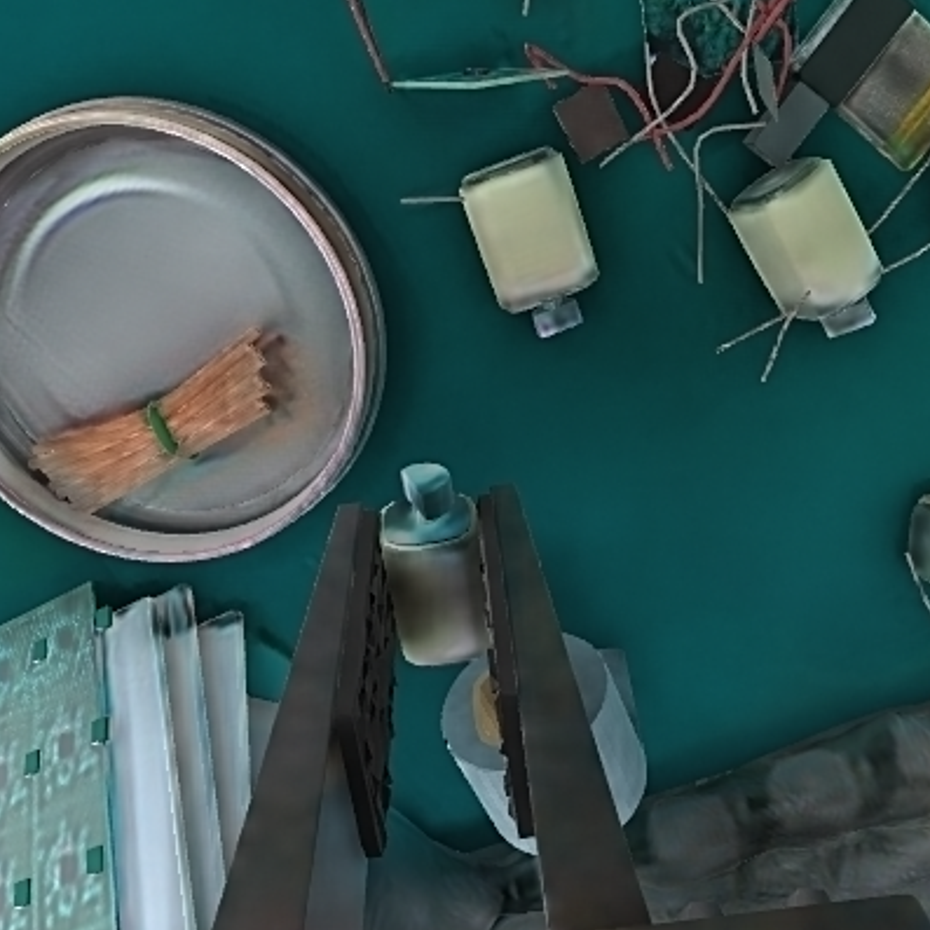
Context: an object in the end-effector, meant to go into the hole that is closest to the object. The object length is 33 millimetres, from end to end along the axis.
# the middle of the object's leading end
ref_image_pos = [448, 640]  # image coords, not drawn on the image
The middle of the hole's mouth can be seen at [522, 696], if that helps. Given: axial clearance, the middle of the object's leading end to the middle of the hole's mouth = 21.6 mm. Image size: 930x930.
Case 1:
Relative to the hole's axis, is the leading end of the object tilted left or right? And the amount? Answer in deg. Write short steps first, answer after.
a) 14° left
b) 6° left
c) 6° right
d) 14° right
Leading end at [448, 640]
30 mm back along its center line: [423, 492]
If it were straight, that would be at [374, 506]
The difference has a component of 49.3 px right
At about 6.56 px/mm, that's 49.3 / 6.56 = 7.5 mm
Its rear end leans asin(7.5 / 30) = 14° that way, so its leading end points left
So: a
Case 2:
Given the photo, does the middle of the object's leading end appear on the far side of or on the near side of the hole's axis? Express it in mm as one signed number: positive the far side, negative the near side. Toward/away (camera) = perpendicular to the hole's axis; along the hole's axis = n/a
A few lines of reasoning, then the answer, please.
Leading end at [448, 640], hole at [522, 696]
Gap along the axis ≈ 21.6 mm
Pushed straight in, it lands at [492, 721]
Its miss has a component of 7.2 px to the near side
Scale that way ≈ 3.96 px/mm
Offset = 7.2 / 3.96 = 1.8 mm
So: -1.8
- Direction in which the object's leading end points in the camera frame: [0.11, 0.85, 0.52]
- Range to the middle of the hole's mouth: 17.8 cm
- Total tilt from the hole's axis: 15°
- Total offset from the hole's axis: 7.2 mm
